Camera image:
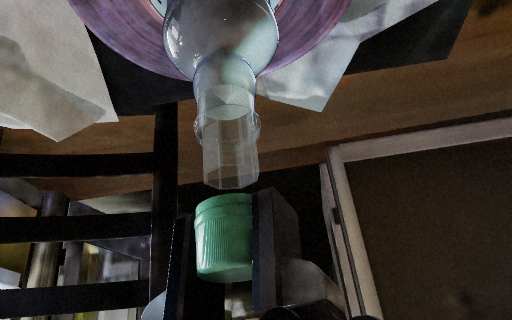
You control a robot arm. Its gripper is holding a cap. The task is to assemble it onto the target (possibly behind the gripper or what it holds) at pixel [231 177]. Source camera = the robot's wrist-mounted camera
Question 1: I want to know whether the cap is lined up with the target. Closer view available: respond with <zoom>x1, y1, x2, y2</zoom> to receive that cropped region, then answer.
<zoom>140, 110, 340, 310</zoom>
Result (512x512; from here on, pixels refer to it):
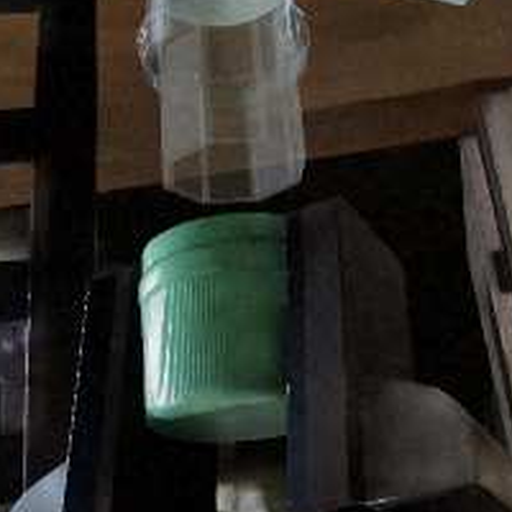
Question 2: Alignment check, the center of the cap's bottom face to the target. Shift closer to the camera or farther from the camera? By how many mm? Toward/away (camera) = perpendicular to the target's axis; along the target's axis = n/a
5 mm closer
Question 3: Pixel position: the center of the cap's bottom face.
x=234, y=251
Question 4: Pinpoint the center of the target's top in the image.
x=233, y=172
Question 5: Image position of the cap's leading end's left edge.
x=142, y=259
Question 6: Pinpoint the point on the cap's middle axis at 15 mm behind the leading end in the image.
x=243, y=360
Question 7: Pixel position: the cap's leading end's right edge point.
x=325, y=243
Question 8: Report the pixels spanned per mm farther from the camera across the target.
3.4
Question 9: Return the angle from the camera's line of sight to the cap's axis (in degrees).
67
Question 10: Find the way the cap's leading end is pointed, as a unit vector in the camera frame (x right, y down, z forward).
[-0.11, -0.86, 0.50]
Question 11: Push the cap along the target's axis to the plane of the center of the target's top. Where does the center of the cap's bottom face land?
x=230, y=188
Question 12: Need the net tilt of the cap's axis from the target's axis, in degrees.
1
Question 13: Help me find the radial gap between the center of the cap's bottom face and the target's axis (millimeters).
5
